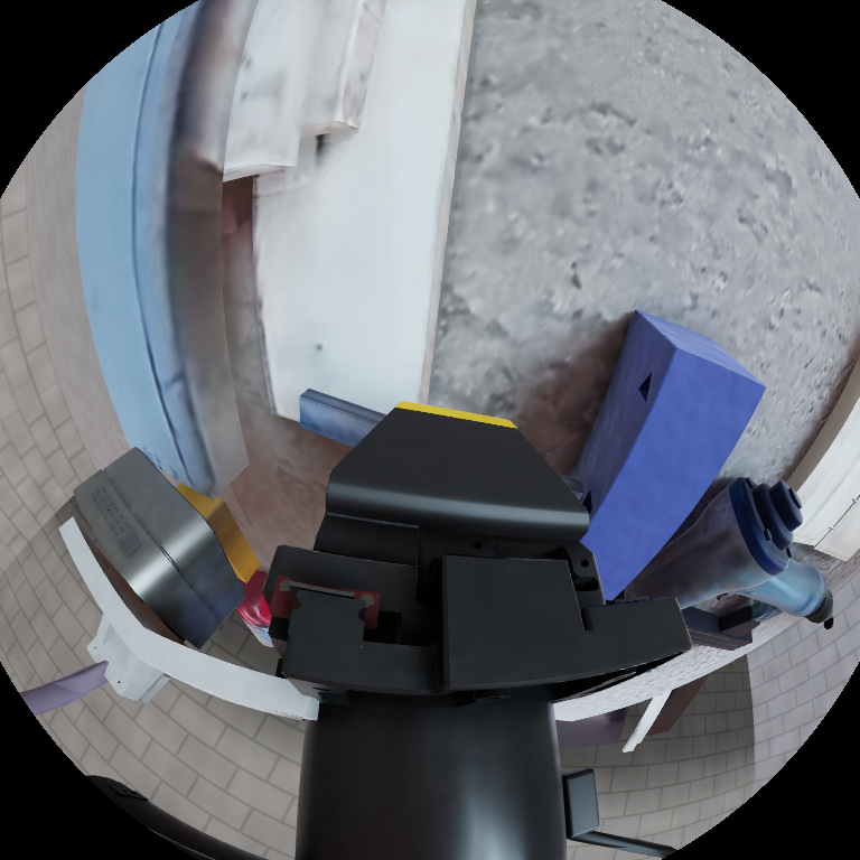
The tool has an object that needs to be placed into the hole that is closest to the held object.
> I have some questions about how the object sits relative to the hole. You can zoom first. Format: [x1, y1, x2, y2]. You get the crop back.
[520, 450, 650, 580]
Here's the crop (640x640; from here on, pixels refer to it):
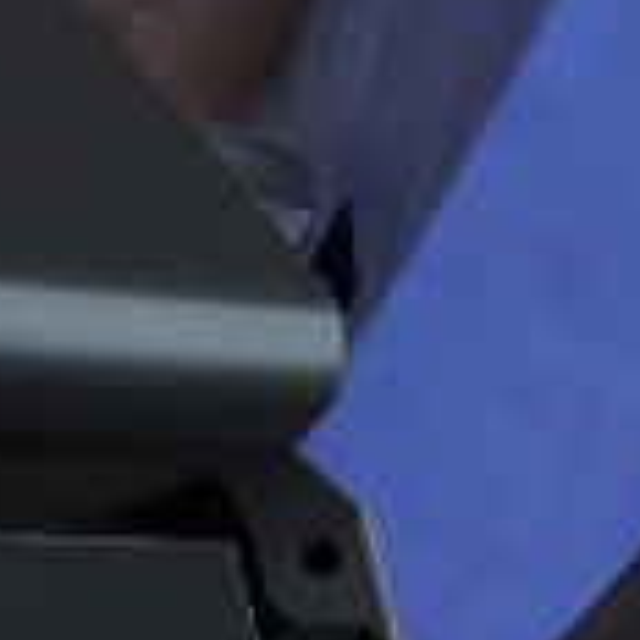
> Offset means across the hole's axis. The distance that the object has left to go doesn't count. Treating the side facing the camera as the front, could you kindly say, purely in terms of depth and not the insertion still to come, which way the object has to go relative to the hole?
Toward the front
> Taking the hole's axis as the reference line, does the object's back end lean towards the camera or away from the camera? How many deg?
Towards, 6°
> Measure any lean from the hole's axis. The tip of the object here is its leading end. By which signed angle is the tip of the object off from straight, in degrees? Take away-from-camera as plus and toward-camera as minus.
+6°
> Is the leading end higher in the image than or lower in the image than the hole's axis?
Higher
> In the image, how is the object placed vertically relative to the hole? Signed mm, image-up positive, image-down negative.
+5.4 mm
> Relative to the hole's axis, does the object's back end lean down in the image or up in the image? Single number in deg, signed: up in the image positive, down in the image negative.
4
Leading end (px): (268, 251)
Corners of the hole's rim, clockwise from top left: (348, 190), (358, 293), (257, 455), (257, 353)
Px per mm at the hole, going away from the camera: 3.6
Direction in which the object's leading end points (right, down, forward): [0.94, 0.32, -0.09]
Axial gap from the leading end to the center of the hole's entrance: 3.8 mm
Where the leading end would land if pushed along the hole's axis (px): (308, 260)
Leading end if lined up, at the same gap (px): (263, 316)
